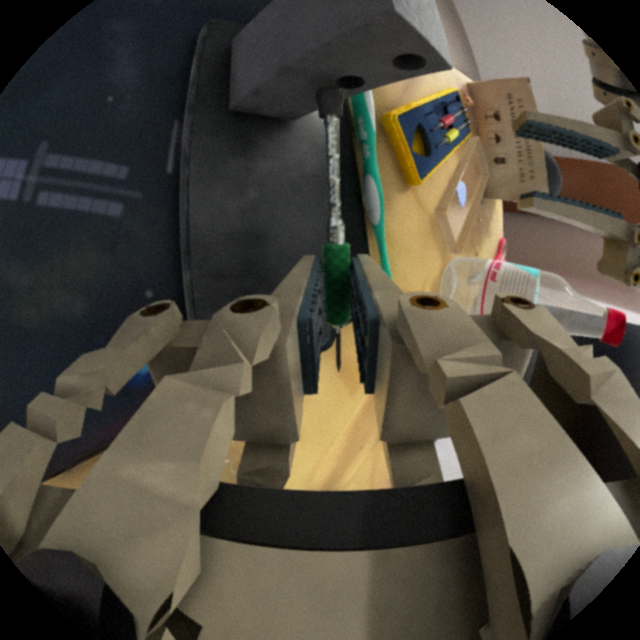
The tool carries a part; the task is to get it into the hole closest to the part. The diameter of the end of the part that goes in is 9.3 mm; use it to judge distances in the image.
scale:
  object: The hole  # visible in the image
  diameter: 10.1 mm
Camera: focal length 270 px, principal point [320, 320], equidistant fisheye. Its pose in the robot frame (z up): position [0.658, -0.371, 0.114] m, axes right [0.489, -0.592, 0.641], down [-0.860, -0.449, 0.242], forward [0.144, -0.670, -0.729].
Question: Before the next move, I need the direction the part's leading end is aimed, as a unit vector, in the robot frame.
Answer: [0.68, 0.73, 0.09]
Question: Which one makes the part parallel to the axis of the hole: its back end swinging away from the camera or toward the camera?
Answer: toward
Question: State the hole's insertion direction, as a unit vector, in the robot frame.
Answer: [0.74, 0.68, 0.00]
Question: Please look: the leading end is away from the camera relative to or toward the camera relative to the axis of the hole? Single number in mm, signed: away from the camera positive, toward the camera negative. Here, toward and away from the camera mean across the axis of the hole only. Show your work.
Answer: Leading end at [329, 90], hole at [350, 82]
Gap along the axis ≈ 4.6 mm
Pushed straight in, it lands at [328, 79]
Its miss has a component of 3.7 px toward the camera
Scale that way ≈ 1.33 px/mm
Offset = 3.7 / 1.33 = 2.8 mm
Answer: -2.8
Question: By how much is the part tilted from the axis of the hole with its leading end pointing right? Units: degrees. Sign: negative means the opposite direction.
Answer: 0
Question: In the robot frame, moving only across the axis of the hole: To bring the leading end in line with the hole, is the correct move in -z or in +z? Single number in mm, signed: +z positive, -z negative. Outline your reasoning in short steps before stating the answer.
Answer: Move right ≈ 7.1 mm, along [0.48, -0.52, 0.71]
Move away from the camera ≈ 2.8 mm, along [0.48, -0.52, -0.70]
z: 7.1 × 0.71 + 2.8 × -0.7 = 3.1 mm
Answer: 3.1
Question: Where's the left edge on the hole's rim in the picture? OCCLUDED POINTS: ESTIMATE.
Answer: [334, 83]
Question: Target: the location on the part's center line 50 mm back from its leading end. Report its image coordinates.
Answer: [335, 231]
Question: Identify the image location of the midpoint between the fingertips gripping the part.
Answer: [336, 282]
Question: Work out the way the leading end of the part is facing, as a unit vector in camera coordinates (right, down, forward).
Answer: [-0.05, -0.89, -0.46]
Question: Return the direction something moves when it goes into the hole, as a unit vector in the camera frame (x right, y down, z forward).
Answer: [-0.04, -0.94, -0.35]
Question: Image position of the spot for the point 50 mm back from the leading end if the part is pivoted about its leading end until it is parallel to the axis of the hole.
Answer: [335, 233]
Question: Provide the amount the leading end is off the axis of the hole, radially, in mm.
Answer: 7.6 mm
